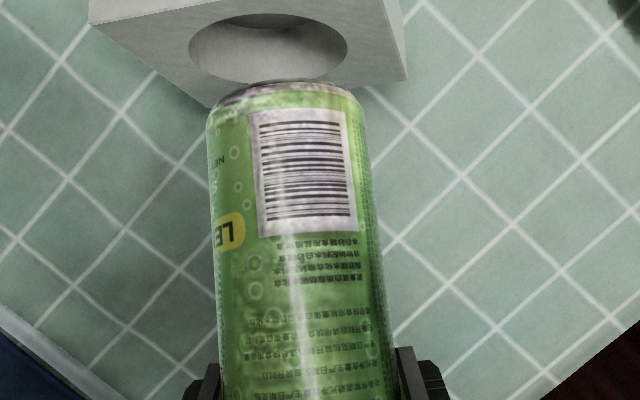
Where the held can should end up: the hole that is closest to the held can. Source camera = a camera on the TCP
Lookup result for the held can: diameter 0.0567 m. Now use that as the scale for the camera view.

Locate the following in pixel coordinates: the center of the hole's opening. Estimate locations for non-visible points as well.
(268, 53)
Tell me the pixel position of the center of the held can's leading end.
(284, 109)
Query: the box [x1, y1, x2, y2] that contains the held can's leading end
[210, 75, 356, 135]
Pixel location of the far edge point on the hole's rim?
(270, 84)
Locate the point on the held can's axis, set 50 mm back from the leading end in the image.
(297, 245)
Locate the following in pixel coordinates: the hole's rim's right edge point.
(347, 52)
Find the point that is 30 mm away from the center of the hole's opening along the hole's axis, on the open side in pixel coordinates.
(271, 130)
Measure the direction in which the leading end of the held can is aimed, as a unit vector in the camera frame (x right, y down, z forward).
[-0.10, -0.97, 0.23]
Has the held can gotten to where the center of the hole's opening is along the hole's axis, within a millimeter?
No
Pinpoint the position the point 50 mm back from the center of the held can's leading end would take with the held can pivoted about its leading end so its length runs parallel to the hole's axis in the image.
(289, 246)
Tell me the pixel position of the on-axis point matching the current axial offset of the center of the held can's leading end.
(270, 112)
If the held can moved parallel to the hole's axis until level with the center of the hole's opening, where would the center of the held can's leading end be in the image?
(282, 49)
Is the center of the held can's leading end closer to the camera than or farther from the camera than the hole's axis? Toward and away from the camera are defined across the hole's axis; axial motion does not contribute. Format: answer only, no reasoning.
Closer
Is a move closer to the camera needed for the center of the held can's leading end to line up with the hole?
No
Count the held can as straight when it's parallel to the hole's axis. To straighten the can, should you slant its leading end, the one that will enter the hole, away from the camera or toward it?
toward
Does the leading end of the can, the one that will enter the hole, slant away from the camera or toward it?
away
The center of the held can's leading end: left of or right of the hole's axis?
Right
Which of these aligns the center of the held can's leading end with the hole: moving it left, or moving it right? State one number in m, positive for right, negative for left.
-0.005
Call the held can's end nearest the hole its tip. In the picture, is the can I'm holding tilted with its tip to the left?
Yes
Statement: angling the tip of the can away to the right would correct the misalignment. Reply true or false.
true
